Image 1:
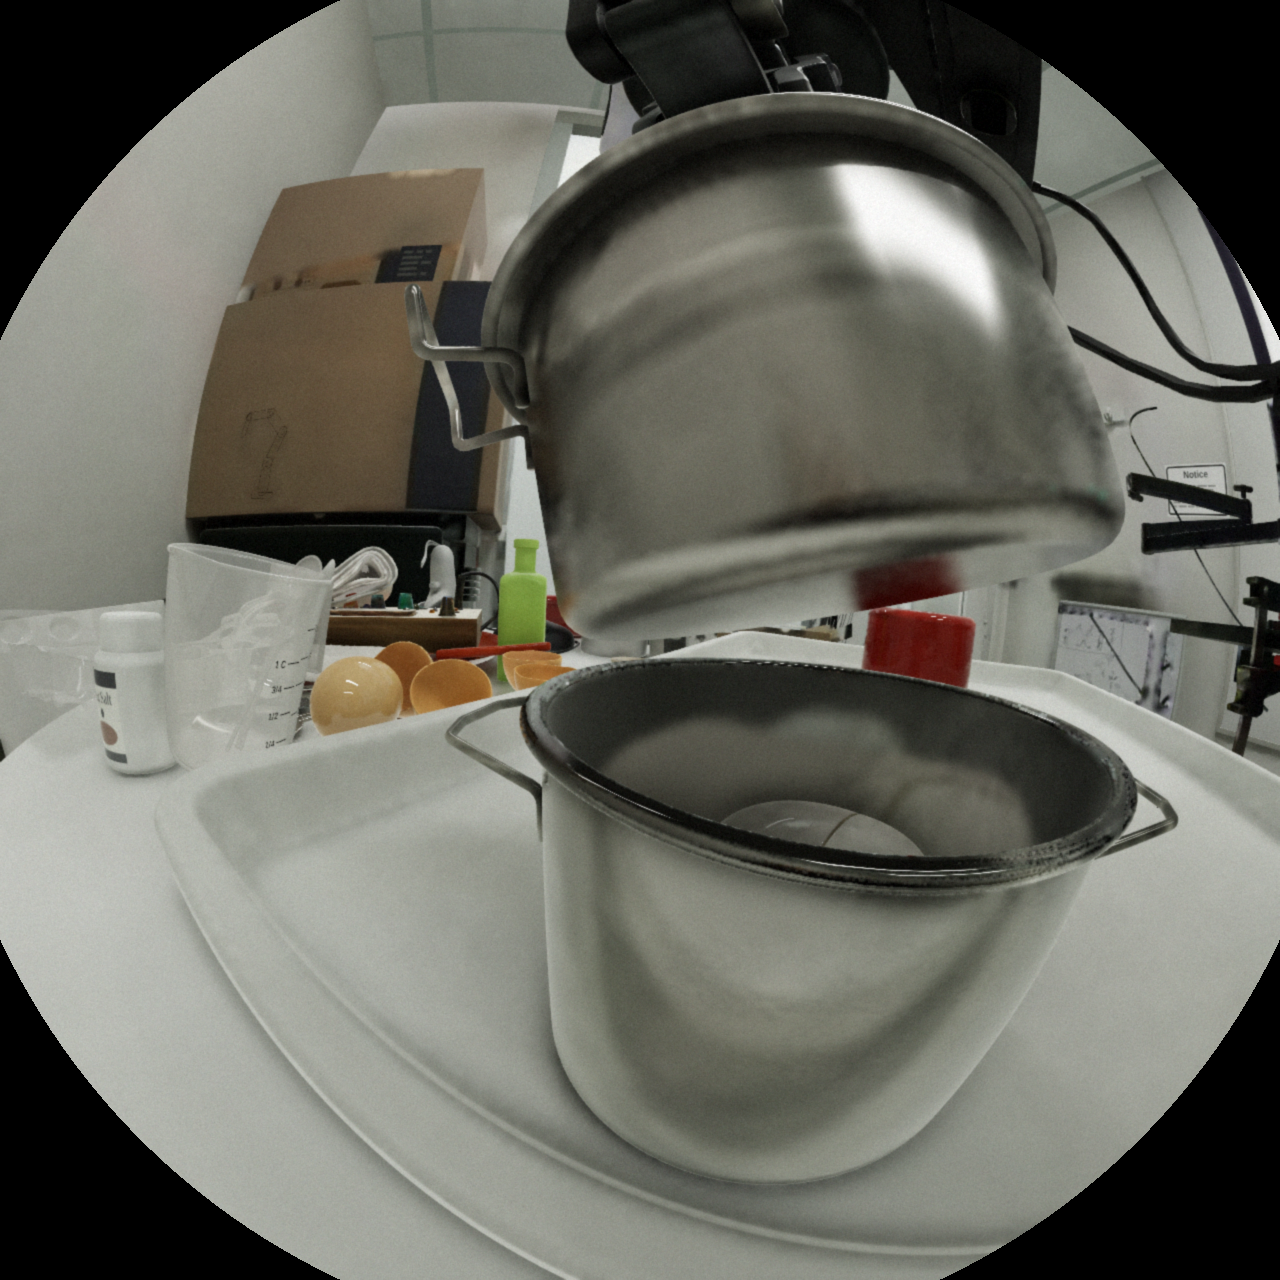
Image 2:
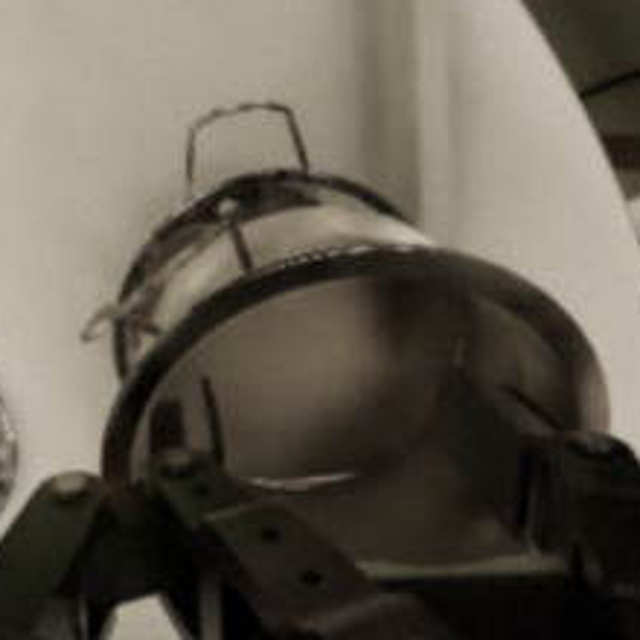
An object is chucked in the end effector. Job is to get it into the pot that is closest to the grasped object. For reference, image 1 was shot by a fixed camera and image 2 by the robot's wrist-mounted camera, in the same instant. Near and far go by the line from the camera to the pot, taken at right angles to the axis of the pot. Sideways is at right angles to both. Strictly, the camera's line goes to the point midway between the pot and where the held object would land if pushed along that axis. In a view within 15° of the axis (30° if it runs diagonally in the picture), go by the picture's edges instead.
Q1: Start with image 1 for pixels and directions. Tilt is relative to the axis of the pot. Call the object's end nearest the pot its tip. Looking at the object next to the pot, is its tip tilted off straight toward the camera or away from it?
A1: Its tip is tilted off toward the camera.

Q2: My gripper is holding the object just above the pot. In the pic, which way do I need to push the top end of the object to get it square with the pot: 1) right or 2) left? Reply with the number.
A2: 1

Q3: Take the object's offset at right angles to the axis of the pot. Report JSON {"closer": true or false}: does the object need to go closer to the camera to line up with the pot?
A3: {"closer": false}

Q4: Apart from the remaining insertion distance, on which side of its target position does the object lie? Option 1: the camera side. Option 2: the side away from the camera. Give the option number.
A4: 1
